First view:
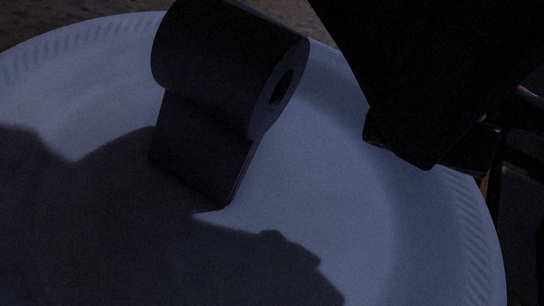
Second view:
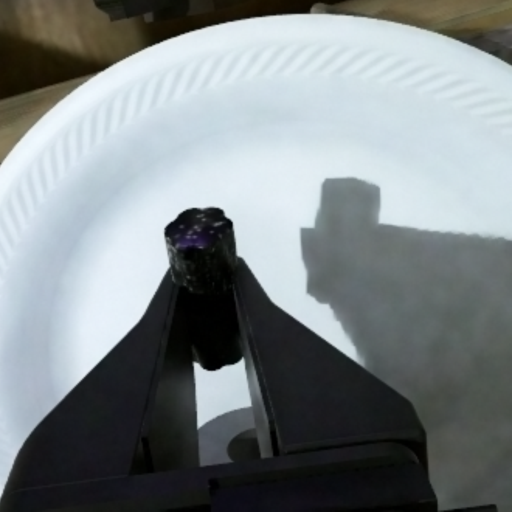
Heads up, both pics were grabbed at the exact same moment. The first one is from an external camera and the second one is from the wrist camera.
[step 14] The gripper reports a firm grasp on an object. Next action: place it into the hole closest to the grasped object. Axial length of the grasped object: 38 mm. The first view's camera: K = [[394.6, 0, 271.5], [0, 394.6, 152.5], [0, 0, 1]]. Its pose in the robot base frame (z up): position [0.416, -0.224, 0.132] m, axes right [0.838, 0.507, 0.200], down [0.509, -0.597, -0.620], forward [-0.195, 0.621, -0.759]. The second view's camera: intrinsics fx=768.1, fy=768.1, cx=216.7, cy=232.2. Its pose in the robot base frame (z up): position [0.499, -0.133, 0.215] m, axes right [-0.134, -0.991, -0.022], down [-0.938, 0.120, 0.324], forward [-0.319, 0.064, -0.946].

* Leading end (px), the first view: (369,119)
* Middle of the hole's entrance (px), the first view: (280,91)
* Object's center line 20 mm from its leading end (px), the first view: (430,136)
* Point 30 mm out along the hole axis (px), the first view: (356,134)
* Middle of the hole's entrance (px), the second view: (257,445)
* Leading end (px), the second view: (218,348)
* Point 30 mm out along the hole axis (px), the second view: (243,344)
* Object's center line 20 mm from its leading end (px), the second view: (208,287)
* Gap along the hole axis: 31 mm
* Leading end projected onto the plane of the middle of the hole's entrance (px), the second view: (234,455)
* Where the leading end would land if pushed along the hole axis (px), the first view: (291,76)

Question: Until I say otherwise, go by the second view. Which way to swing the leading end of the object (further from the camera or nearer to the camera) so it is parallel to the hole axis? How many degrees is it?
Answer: 18° nearer

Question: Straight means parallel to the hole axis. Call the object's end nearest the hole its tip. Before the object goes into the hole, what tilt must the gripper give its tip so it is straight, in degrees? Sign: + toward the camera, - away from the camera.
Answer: +18°

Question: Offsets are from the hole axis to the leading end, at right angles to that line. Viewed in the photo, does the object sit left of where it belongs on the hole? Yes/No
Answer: Yes

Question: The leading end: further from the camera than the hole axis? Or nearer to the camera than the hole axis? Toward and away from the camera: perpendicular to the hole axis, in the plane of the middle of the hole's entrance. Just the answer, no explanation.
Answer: Nearer

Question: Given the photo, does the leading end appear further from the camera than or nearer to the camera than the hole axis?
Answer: Nearer
